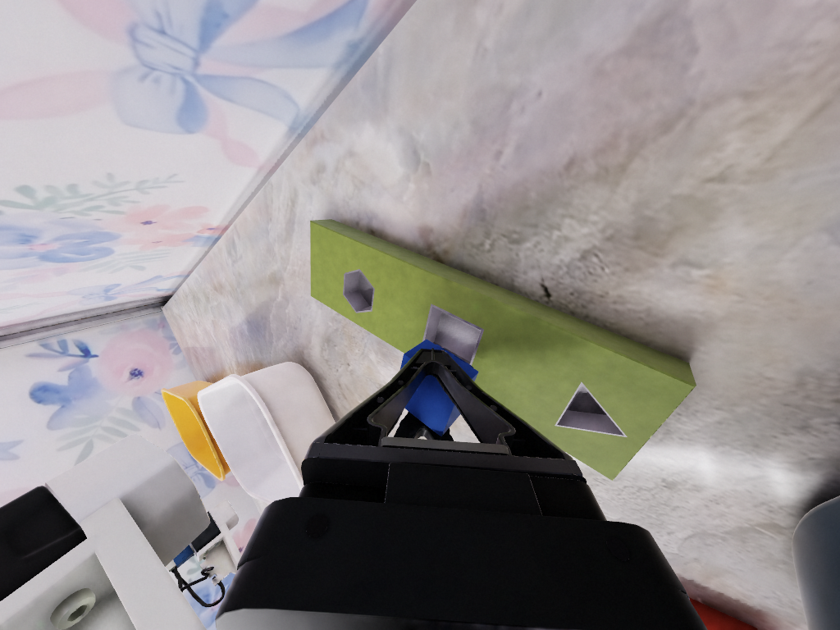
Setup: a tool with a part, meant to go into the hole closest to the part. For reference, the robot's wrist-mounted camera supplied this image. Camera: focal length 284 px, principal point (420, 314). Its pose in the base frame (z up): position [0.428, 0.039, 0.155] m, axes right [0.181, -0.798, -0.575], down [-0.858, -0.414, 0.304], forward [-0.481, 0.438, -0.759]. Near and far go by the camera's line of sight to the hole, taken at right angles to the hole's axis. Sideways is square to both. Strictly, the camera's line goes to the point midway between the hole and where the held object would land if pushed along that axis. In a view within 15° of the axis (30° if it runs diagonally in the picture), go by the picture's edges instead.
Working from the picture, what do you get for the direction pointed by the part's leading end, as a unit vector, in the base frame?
[0.01, -0.01, -1.00]

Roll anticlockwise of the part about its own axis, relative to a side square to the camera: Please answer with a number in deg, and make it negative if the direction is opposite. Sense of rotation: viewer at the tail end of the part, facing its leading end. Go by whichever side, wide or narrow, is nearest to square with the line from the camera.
21

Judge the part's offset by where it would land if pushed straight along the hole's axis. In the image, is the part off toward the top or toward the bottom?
Bottom

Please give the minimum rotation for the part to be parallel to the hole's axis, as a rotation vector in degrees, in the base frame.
[1, 1, 0]

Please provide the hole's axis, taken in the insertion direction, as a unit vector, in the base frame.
[0.00, 0.00, -1.00]

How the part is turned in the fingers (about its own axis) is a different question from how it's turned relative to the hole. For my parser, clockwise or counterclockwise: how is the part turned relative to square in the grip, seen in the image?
clockwise

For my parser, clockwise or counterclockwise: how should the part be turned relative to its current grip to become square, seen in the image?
counterclockwise

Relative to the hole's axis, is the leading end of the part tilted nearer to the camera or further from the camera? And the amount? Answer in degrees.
Nearer, 1 deg

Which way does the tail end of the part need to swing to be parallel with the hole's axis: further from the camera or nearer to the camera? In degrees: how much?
Nearer, 1 deg

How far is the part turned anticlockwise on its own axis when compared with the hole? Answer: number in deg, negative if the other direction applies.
-3

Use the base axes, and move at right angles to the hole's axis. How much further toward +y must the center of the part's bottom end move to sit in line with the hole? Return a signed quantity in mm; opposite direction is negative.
11.6

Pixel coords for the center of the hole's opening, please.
(449, 341)

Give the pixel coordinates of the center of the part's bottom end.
(447, 373)

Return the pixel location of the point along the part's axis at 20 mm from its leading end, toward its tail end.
(427, 391)

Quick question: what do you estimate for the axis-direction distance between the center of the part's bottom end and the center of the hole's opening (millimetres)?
17.9 mm

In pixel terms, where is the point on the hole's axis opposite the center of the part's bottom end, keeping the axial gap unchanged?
(433, 353)

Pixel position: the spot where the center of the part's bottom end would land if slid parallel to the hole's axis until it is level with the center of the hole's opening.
(463, 359)
